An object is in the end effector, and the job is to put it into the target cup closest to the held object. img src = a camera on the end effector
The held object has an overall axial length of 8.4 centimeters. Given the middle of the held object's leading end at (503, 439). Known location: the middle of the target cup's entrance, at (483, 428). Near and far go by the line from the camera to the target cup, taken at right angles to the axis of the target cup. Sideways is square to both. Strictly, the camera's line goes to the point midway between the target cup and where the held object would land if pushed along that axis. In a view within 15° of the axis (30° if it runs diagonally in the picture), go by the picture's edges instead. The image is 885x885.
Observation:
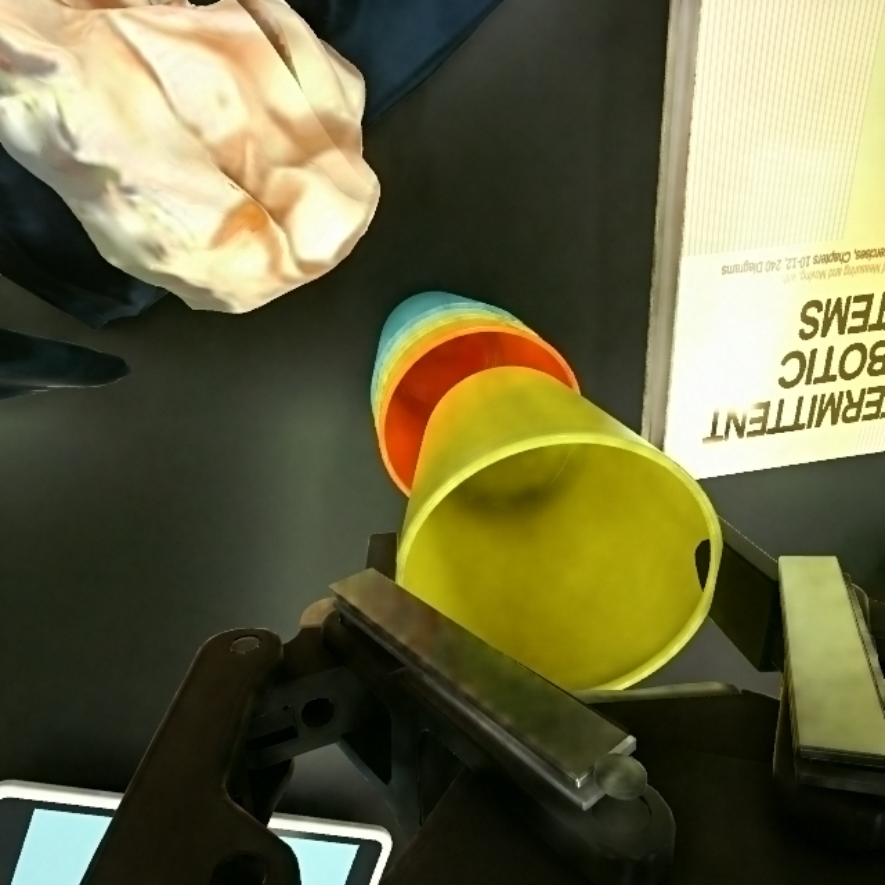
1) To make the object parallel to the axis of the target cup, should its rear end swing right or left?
right

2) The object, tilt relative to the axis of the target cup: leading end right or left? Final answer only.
right

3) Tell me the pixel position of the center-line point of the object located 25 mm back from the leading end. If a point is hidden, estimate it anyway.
(515, 471)

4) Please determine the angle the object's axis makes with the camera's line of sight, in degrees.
26°

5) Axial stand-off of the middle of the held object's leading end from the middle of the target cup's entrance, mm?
13.5 mm

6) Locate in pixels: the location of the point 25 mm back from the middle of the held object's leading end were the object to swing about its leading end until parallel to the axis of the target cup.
(523, 470)

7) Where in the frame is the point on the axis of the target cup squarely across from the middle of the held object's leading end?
(491, 443)

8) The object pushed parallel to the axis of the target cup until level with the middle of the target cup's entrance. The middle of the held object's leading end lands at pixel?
(494, 424)
